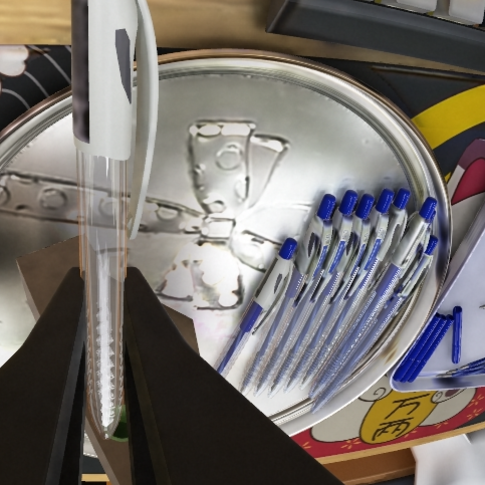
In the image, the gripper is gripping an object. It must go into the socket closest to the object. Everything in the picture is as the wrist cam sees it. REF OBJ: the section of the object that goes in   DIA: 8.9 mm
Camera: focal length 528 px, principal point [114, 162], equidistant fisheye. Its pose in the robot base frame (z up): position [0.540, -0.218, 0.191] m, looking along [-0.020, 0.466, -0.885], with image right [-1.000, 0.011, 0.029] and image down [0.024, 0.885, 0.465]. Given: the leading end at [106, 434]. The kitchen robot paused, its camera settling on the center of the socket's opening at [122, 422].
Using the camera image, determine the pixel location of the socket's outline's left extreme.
[105, 422]

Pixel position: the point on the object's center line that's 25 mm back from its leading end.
[105, 393]

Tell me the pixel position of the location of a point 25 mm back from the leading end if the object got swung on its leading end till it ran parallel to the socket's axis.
[104, 411]

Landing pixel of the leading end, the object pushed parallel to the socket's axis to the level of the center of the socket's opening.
[106, 438]

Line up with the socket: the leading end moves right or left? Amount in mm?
Right, 4.7 mm

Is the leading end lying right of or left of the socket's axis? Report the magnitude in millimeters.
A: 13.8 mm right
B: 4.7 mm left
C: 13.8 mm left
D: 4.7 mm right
B

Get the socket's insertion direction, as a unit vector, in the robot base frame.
[0.00, 0.95, -0.32]

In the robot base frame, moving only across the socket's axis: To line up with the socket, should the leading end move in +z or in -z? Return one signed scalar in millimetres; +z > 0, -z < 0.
-4.6

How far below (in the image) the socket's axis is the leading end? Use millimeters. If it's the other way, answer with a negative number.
+5.0

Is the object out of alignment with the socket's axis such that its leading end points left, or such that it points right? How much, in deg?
0 degrees

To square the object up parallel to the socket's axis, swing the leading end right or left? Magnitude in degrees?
0 degrees

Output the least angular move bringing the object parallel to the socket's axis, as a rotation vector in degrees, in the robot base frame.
[-12, 0, 1]

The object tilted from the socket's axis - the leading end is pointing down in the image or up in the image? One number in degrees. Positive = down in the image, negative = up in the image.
+12
